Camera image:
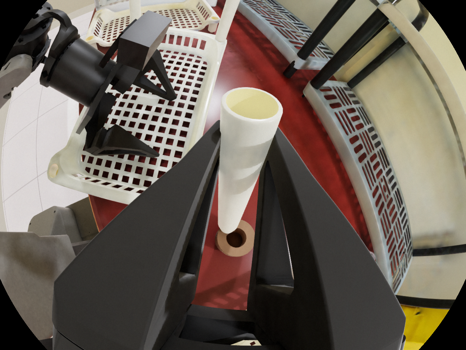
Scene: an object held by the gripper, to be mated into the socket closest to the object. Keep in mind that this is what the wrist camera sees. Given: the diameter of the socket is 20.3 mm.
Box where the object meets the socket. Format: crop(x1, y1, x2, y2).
crop(170, 190, 270, 290)
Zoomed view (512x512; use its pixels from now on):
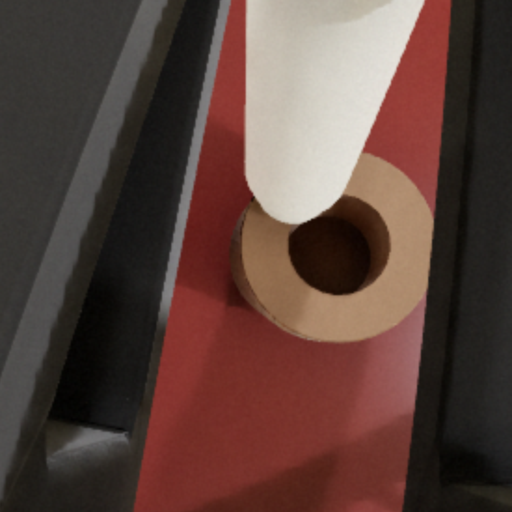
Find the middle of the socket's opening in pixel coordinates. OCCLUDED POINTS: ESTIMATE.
(339, 244)
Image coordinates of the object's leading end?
(292, 187)
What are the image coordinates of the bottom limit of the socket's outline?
(339, 295)
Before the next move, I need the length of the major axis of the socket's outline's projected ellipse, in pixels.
103 px
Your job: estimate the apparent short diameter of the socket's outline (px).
100 px
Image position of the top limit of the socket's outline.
(339, 194)
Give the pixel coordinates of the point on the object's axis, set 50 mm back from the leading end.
(311, 99)
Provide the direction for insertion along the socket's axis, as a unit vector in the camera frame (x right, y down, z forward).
[-0.07, 0.44, 0.90]
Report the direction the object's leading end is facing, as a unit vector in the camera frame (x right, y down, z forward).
[-0.08, 0.53, 0.85]
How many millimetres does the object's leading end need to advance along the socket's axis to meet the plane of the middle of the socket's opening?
Can't tell exactly from nearly end-on: about 0 to 8 mm. A side view would help.
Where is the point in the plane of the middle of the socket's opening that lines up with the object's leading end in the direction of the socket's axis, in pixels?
(292, 189)
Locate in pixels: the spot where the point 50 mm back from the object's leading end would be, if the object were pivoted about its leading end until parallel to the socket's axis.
(305, 132)
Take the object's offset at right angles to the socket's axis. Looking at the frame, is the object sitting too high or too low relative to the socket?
Too high
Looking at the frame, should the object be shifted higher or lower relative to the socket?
Lower
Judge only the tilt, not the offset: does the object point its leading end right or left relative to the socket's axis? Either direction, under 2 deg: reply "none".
none
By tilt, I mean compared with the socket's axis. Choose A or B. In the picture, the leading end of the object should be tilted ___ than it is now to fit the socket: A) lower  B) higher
B
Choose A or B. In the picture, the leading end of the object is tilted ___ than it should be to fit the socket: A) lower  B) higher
A
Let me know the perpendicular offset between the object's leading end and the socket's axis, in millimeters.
15 mm
